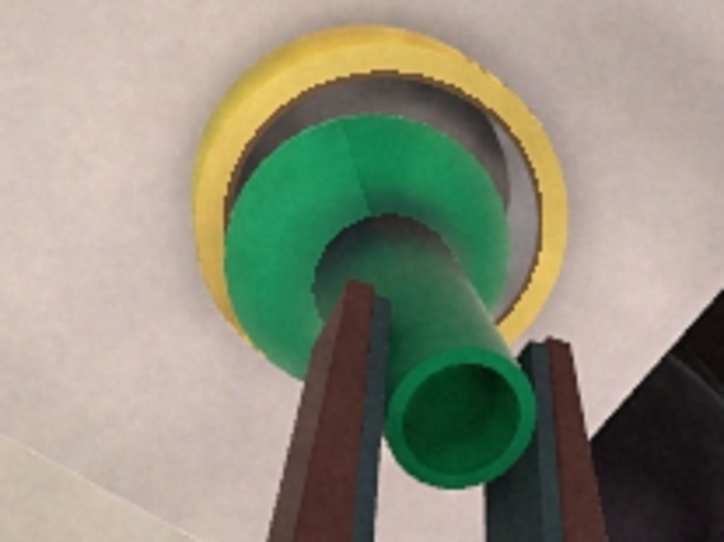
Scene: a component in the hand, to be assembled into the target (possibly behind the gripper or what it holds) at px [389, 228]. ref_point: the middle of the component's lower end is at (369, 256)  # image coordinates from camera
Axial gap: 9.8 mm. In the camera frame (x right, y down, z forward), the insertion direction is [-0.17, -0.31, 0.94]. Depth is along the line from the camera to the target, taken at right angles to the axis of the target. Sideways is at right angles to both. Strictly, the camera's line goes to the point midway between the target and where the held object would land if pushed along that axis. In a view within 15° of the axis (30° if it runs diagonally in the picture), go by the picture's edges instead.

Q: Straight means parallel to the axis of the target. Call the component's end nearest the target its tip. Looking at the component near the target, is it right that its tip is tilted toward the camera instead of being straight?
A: No

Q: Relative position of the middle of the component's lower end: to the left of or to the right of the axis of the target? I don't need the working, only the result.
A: Left

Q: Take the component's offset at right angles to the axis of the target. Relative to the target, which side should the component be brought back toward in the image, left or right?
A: Right

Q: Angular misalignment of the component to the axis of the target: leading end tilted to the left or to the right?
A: Left

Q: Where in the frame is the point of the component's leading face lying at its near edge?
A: (311, 126)

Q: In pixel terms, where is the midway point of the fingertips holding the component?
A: (439, 359)

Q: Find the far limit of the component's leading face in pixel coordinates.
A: (422, 376)

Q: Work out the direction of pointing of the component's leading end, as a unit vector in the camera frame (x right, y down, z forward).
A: [-0.18, -0.25, 0.95]

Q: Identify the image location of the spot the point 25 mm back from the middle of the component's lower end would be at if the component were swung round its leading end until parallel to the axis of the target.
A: (384, 295)

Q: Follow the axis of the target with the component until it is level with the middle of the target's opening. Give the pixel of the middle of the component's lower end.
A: (364, 243)

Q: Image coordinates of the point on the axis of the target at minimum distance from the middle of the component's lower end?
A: (395, 240)
